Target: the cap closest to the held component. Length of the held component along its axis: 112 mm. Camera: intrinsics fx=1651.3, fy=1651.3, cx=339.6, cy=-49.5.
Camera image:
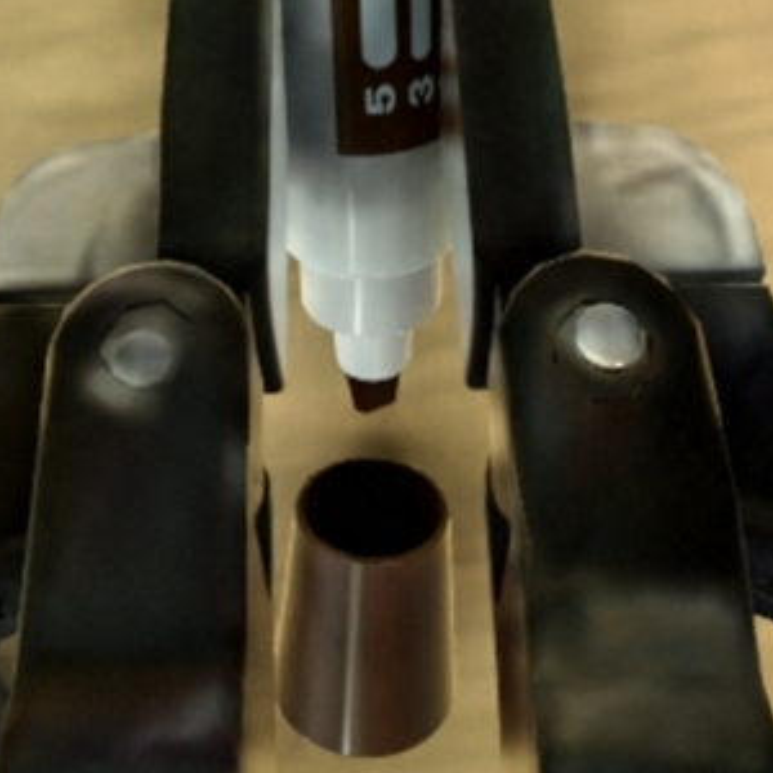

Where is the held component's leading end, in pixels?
(378, 411)

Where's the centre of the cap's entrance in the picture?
(372, 506)

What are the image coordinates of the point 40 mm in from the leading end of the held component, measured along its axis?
(366, 27)

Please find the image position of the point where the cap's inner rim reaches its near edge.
(369, 557)

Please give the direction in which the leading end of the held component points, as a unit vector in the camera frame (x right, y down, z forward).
[0.03, 0.91, 0.41]

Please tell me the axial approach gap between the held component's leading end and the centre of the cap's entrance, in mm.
15 mm

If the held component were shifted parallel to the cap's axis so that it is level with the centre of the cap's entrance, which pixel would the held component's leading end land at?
(372, 535)

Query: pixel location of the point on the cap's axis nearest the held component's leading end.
(378, 383)

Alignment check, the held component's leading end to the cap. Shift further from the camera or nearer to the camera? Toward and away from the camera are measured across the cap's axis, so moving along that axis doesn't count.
further

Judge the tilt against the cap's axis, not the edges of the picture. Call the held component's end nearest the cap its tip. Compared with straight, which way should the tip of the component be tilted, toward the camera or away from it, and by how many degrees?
Toward the camera, 2°

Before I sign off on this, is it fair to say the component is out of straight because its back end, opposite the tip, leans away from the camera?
No

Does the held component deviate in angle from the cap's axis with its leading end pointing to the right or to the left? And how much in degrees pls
right, 4°

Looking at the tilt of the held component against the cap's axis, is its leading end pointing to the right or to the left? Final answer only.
right
